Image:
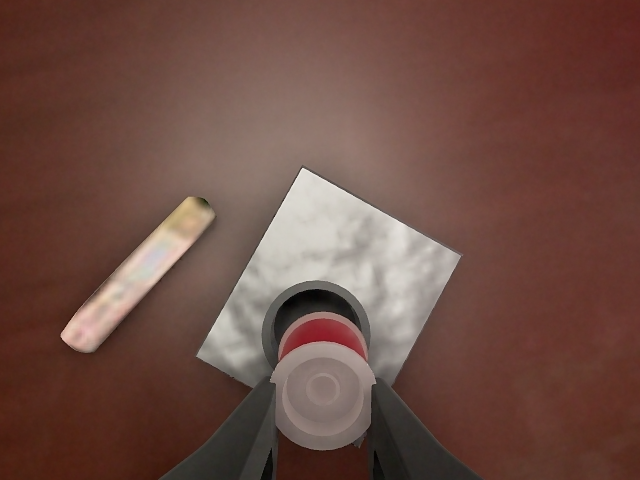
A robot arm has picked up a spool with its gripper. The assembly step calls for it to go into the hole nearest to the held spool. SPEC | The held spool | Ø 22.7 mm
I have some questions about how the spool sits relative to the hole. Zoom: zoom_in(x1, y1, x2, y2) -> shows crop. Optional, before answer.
zoom_in(200, 200, 410, 410)
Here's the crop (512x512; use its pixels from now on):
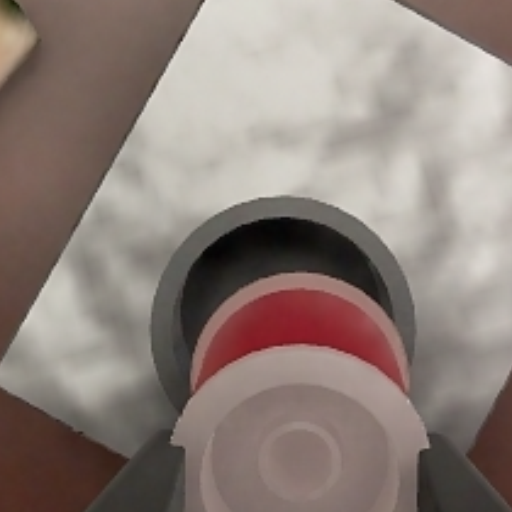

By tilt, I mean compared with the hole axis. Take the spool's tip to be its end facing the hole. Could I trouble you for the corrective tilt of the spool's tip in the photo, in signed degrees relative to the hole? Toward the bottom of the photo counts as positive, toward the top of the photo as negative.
+8°

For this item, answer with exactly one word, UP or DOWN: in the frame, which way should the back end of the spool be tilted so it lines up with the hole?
UP

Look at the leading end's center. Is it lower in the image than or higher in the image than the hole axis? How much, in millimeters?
3.9 mm lower

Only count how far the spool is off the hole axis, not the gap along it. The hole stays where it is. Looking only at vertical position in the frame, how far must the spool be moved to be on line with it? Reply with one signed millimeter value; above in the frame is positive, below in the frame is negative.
+3.9 mm
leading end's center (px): (299, 376)
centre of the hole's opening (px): (283, 329)
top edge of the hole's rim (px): (283, 216)
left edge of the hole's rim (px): (171, 329)
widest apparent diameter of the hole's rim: 226 px
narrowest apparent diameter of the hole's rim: 221 px
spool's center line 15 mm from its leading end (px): (299, 427)
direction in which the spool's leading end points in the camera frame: [0.01, -0.10, 1.00]
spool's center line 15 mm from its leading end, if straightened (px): (305, 404)
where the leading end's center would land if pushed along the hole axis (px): (297, 364)
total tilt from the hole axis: 9 degrees
